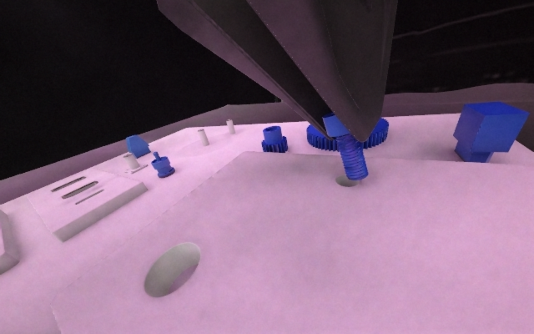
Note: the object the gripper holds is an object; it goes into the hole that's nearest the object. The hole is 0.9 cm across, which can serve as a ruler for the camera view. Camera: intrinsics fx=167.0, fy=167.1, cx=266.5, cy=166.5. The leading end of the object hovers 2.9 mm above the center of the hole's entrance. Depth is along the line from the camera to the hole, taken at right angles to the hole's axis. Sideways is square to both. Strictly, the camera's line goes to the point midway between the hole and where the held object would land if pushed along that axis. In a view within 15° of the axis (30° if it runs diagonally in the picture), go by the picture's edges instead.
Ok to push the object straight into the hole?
Not yet. Swing the object's upper end 16° to the right and 5° nearer to the camera, pivoting on its bottom. Move the object 3.8 mm to the left. Then push it straight in.
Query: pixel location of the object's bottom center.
(357, 175)
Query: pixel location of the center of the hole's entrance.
(347, 180)
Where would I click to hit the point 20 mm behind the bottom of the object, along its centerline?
(344, 130)
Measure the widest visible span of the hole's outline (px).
23 px
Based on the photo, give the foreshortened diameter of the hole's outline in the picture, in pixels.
12 px
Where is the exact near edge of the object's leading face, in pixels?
(357, 180)
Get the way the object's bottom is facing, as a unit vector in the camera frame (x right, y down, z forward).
[0.40, 0.88, 0.28]
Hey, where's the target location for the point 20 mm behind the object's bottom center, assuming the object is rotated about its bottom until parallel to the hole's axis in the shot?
(360, 129)
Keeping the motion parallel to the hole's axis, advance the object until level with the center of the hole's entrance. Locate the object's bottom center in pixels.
(357, 180)
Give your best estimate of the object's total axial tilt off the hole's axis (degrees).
16°
